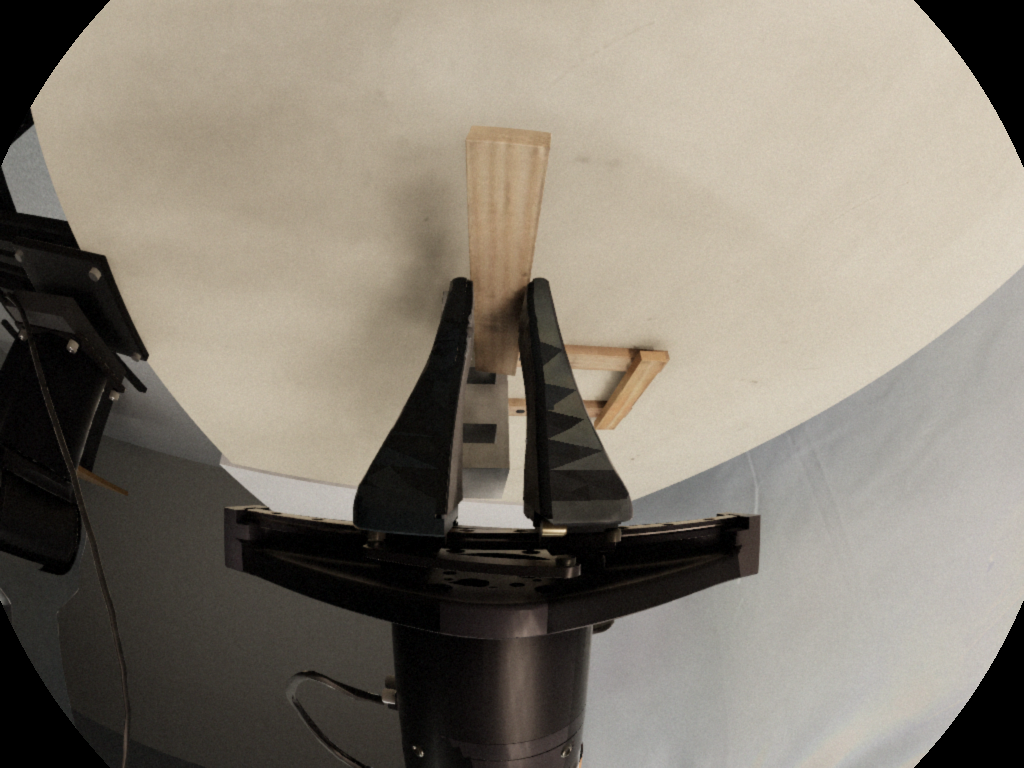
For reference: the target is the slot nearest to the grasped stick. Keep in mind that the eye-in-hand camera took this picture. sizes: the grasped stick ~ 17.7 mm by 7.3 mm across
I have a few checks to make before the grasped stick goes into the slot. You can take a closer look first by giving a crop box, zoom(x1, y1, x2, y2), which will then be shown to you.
zoom(430, 240, 610, 420)
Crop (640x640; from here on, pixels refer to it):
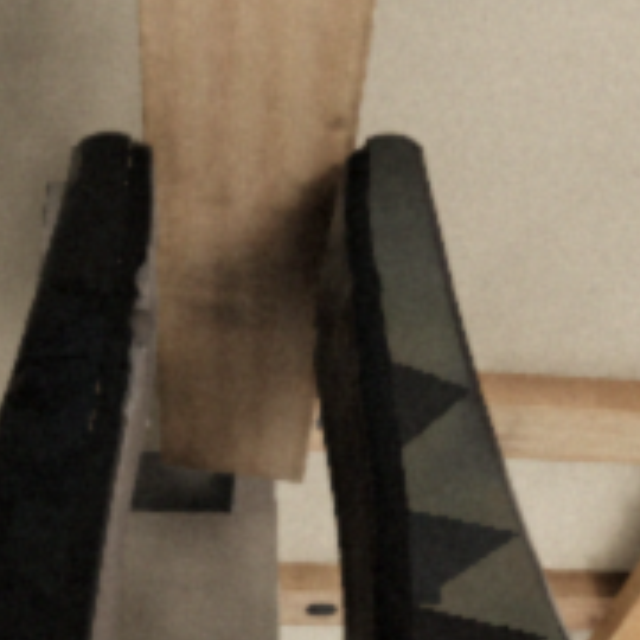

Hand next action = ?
Swing the grasped stick's back end 5.6 degrees further from the camera, pivoting on its leading end. Twist it 7.5 degrees anticlockwise, as seen from its back end. Move the grasped stick 9 mm to the left and 3 mm nearer to the camera. Then guide it straight in.

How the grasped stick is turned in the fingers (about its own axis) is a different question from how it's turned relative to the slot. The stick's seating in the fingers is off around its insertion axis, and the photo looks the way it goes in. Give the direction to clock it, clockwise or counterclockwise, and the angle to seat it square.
counterclockwise, 6.4°

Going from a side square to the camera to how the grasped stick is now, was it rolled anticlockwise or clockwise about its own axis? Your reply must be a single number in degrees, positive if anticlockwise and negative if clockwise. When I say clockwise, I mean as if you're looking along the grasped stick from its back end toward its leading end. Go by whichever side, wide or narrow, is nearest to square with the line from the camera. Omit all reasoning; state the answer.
-5.1

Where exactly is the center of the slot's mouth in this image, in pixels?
(160, 481)

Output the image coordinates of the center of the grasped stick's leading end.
(236, 449)

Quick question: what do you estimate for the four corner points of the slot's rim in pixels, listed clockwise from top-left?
(86, 449), (237, 453), (237, 513), (82, 509)

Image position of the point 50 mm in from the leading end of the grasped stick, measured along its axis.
(249, 205)

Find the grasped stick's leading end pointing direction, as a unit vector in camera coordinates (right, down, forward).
[-0.06, 0.41, 0.91]

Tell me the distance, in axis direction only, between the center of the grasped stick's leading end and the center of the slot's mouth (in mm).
3 mm

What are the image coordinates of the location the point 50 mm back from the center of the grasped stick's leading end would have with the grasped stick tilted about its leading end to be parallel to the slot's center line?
(264, 166)

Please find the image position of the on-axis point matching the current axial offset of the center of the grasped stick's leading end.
(160, 466)

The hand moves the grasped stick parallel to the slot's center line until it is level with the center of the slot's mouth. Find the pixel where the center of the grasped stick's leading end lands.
(234, 464)
